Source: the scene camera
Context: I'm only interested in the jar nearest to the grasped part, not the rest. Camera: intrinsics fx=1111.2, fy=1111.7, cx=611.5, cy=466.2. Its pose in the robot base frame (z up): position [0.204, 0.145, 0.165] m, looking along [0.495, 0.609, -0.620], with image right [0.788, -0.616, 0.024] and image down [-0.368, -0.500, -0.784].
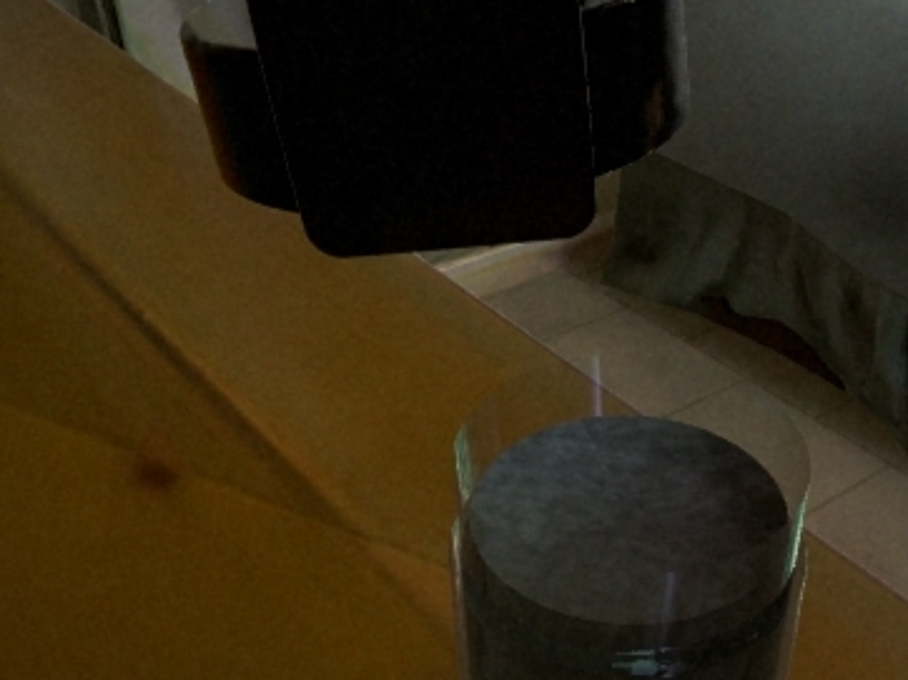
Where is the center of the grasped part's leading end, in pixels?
(457, 128)
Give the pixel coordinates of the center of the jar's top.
(629, 508)
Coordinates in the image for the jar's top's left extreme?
(467, 510)
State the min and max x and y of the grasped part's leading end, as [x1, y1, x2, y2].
[220, 62, 689, 219]
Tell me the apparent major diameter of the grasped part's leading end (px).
474
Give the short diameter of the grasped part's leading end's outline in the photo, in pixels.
143
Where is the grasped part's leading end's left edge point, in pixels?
(226, 153)
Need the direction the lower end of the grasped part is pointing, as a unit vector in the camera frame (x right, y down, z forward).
[0.09, 0.82, 0.56]
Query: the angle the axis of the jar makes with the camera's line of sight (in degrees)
50
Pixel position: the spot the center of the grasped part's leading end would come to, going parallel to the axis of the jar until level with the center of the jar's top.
(479, 470)
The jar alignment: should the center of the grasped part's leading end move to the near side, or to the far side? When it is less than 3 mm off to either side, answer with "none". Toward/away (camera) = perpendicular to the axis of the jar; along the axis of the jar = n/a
Near side
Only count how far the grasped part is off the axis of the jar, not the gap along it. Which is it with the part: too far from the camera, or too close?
Too far from the camera, 7.2 mm.
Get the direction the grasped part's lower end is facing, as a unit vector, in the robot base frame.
[0.05, -0.13, -0.99]
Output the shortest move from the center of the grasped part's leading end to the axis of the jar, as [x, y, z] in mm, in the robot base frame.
[10.1, -16.0, 0.0]
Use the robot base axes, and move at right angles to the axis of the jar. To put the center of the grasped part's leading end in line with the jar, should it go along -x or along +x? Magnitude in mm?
10.1 mm +x
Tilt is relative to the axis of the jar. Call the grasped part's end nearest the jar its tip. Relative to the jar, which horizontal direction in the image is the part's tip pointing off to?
Right
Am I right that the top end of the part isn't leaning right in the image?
Yes
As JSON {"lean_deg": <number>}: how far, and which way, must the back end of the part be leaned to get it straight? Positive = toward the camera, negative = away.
{"lean_deg": 4}
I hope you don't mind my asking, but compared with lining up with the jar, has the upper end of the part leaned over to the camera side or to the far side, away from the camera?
Far side
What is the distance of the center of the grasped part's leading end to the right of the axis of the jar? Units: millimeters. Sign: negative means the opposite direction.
-17.5
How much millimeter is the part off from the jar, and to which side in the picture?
17.5 mm to the left
